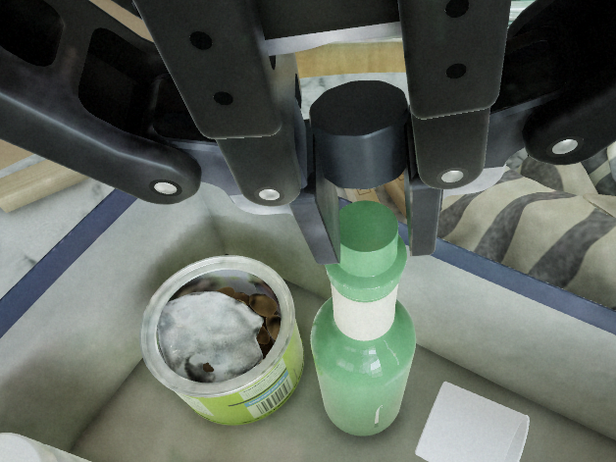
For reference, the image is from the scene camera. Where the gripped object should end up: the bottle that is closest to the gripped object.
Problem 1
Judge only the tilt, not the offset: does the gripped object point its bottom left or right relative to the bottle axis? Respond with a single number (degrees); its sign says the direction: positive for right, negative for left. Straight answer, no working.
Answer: 7.0

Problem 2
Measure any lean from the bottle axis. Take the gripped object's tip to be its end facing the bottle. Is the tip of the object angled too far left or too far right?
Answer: Too far right

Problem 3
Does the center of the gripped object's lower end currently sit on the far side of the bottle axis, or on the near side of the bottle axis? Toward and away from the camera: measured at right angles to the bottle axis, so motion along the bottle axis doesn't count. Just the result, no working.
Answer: Near side

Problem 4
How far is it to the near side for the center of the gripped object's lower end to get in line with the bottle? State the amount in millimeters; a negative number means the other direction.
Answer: -3

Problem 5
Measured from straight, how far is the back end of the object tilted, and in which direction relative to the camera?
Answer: 6.0°, away from the camera

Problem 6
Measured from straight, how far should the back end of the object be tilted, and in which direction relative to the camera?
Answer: 6.0°, toward the camera

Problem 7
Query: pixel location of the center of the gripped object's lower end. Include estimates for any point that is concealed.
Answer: (364, 159)

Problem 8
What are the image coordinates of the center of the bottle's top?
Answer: (365, 225)

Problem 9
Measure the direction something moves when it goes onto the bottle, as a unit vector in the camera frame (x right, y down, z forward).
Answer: [0.03, 0.55, 0.84]

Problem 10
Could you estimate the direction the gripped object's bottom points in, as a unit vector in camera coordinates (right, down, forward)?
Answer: [0.15, 0.63, 0.76]

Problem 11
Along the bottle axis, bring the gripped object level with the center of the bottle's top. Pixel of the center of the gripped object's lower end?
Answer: (363, 234)

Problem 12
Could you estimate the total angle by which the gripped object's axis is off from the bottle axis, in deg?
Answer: 9.2
